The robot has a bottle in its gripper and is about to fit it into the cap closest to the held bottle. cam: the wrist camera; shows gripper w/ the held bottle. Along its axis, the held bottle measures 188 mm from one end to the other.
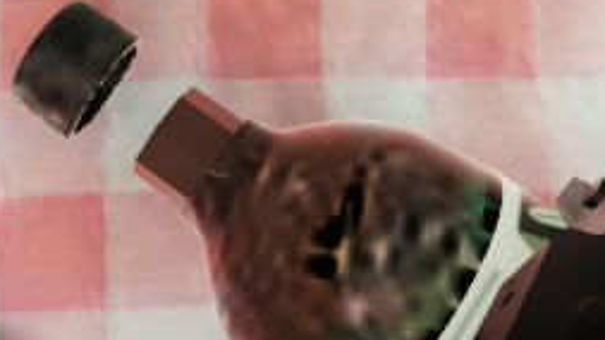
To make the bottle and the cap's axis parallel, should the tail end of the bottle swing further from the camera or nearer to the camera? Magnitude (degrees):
Further, 6.5°

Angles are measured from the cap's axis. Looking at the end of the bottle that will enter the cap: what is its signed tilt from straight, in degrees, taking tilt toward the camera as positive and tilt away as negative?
-6.5°

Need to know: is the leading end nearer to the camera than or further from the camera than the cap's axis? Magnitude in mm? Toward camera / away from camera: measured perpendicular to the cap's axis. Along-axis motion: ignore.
Can't tell exactly from this view: probably between 7.0 mm nearer and 11.0 mm further. I'd look again from closer, or from another side.

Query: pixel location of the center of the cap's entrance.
(106, 89)

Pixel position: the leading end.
(163, 128)

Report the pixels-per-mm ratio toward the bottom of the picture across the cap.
4.4

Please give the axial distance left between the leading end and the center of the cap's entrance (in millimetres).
15.8 mm

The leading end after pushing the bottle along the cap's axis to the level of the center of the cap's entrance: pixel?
(105, 88)
